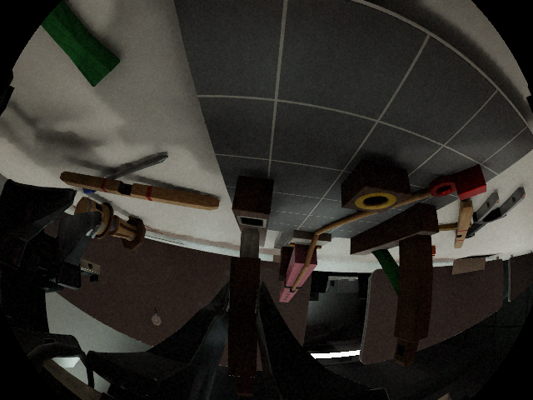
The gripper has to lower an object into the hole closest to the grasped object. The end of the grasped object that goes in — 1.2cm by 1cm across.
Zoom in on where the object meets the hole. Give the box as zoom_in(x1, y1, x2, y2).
zoom_in(180, 200, 310, 330)
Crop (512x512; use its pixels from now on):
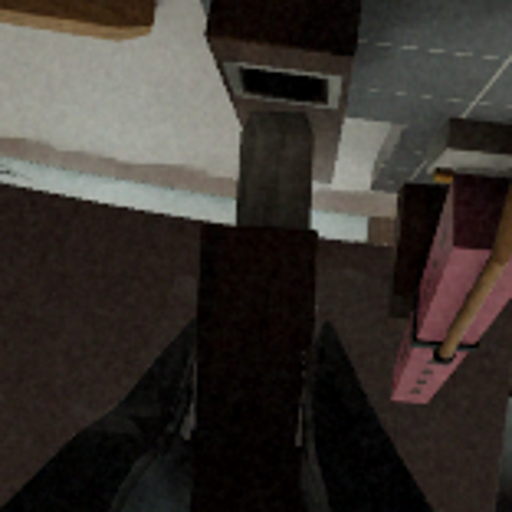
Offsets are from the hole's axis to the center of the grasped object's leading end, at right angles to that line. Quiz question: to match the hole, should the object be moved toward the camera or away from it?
Toward it
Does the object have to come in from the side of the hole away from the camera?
Yes
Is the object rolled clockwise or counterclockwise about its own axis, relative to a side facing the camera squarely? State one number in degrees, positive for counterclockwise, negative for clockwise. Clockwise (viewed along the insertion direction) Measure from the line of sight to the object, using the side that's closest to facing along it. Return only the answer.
3
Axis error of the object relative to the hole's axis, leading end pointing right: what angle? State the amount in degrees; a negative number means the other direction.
-5
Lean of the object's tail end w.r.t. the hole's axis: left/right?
Right
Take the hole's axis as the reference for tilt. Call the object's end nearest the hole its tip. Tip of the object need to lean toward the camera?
No
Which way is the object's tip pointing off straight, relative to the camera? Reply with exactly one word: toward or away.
toward
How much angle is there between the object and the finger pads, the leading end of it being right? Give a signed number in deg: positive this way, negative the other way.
0
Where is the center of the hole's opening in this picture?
x=284, y=86
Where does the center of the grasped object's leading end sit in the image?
x=280, y=117
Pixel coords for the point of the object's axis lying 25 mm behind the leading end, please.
x=271, y=292
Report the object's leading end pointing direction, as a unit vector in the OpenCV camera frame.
[0.04, -0.95, 0.32]
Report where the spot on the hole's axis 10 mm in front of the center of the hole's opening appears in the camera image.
x=273, y=157
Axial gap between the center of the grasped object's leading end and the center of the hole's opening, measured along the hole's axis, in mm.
3.3 mm
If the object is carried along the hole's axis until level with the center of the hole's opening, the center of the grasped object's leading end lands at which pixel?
x=283, y=95
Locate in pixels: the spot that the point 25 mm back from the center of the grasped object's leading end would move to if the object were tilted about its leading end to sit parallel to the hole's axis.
x=255, y=291
